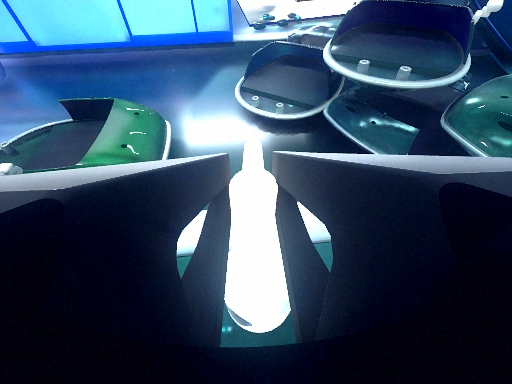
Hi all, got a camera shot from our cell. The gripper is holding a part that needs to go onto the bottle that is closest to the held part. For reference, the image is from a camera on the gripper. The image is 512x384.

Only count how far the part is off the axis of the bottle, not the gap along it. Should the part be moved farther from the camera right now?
No
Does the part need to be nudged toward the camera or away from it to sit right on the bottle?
Toward it
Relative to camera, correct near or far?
Near
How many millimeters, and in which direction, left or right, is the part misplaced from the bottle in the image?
3.3 mm, left
